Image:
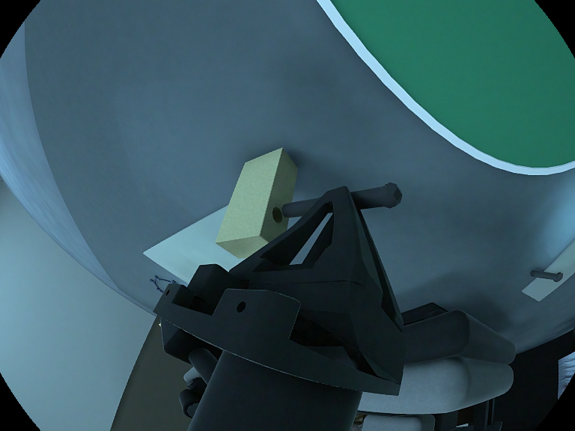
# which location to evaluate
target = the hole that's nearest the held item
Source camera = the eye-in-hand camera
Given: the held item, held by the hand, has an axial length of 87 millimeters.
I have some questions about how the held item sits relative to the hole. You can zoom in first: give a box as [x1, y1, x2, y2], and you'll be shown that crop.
[250, 160, 350, 260]
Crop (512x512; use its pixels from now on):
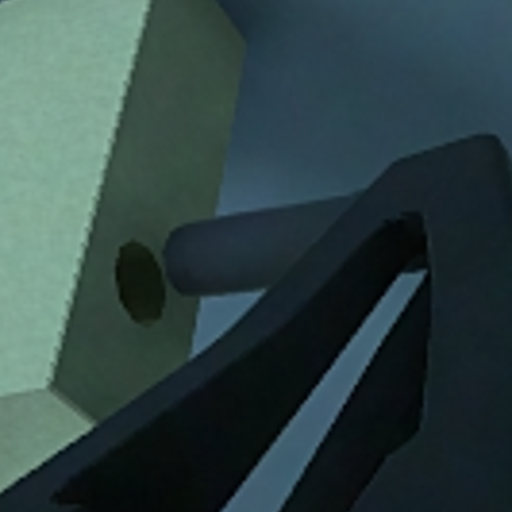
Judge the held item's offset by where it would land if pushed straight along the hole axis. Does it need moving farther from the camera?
No.
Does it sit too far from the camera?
Yes.
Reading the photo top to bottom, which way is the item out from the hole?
Toward the top
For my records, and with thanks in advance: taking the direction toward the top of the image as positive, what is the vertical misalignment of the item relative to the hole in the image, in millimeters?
+2 mm
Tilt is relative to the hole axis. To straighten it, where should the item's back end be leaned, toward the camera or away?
It should be leaned away from the camera.
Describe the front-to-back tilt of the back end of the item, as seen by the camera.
Leaning toward the camera
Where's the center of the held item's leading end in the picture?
(191, 260)
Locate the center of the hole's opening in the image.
(140, 283)
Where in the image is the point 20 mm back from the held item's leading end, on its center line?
(292, 244)
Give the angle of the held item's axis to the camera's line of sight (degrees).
43°
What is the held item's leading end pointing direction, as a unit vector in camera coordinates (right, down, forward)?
[-0.68, 0.09, 0.73]
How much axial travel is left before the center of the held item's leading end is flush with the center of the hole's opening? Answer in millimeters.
8 mm
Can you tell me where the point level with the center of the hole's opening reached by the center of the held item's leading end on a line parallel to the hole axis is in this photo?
(145, 271)
